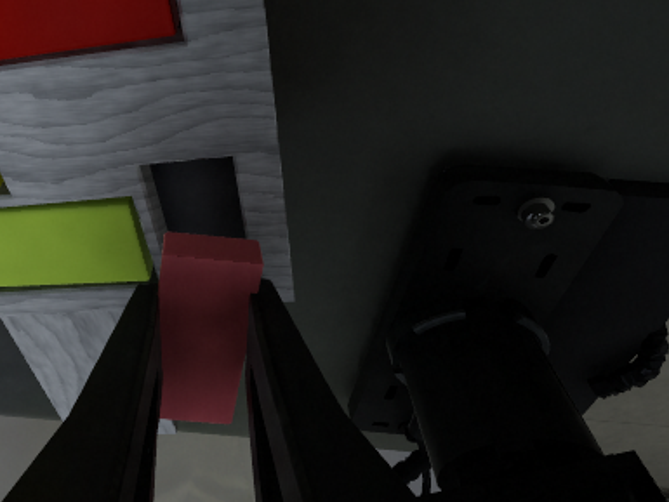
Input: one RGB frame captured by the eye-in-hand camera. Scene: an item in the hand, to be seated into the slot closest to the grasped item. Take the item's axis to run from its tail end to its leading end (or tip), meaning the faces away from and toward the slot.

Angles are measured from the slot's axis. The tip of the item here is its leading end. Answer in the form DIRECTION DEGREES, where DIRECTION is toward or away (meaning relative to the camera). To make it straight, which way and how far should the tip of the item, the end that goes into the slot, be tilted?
toward 11
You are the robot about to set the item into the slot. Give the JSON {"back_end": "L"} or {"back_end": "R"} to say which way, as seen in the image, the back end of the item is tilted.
{"back_end": "R"}
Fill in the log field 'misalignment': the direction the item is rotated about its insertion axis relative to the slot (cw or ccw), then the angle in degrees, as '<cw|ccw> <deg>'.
cw 16
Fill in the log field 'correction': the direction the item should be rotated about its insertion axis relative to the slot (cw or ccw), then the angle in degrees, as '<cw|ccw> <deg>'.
ccw 16
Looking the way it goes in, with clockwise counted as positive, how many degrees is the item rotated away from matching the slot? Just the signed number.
+16
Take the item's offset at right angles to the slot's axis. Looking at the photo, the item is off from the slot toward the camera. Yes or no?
No
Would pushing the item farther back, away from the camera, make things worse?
Yes
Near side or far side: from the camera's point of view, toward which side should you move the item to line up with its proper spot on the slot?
Near side
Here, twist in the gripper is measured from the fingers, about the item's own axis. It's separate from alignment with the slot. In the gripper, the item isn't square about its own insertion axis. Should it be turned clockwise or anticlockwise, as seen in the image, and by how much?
anticlockwise, 7°
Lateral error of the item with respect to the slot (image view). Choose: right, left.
Right
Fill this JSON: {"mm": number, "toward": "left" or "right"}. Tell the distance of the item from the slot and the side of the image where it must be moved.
{"mm": 0.8, "toward": "left"}
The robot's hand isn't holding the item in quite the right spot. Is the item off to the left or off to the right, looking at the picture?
It's off to the right.
